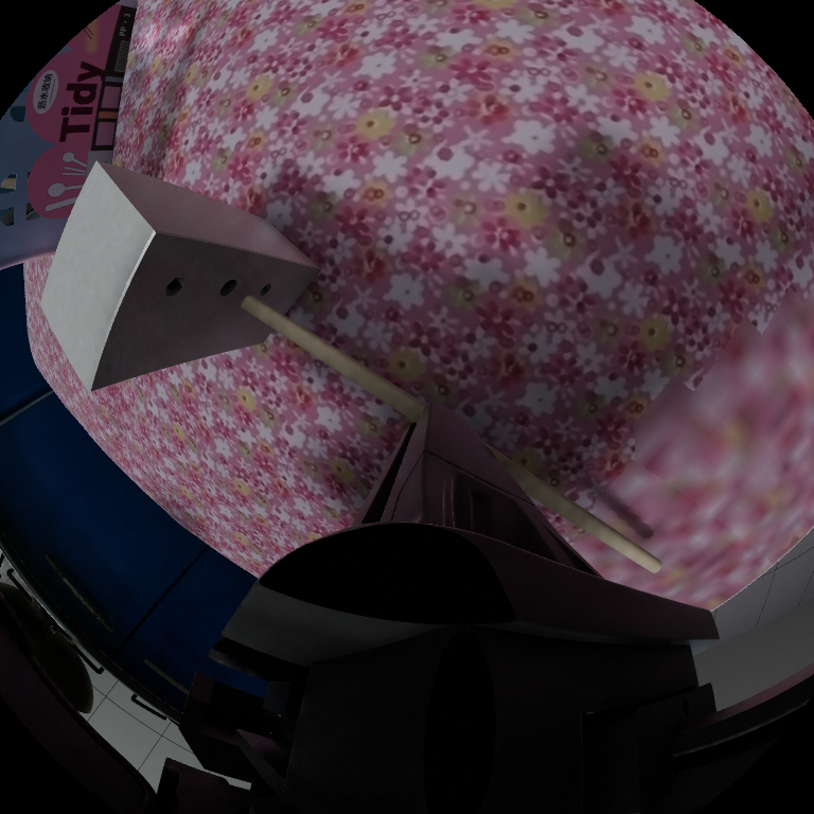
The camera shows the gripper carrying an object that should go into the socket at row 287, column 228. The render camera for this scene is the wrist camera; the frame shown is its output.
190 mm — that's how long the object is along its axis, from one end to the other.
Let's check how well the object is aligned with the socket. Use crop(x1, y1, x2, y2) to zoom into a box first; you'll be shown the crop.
crop(200, 250, 350, 400)
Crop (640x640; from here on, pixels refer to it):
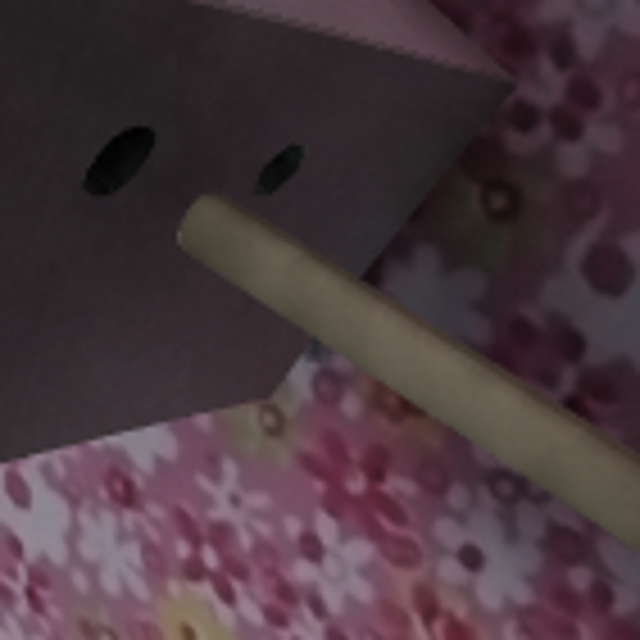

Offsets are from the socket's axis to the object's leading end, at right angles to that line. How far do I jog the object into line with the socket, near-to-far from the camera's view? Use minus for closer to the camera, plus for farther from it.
-7.4 mm

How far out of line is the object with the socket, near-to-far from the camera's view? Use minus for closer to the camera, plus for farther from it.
+7.4 mm

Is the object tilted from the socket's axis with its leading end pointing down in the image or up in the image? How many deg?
Down, 11.2 degrees

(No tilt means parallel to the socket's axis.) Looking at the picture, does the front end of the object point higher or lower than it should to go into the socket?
lower

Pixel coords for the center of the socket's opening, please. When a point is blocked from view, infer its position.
(119, 161)

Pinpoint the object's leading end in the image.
(196, 217)

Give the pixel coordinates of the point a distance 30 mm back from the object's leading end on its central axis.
(568, 456)

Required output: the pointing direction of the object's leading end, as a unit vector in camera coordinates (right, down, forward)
[-0.83, -0.54, -0.16]

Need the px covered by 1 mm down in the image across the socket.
16.4

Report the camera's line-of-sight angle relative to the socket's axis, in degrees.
61.4 degrees

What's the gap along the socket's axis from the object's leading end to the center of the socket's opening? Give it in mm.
3.2 mm

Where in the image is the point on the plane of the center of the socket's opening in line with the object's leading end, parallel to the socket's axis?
(166, 186)

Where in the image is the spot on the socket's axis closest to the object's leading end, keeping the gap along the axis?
(150, 194)

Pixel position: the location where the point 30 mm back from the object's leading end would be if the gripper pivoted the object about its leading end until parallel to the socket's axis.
(509, 529)
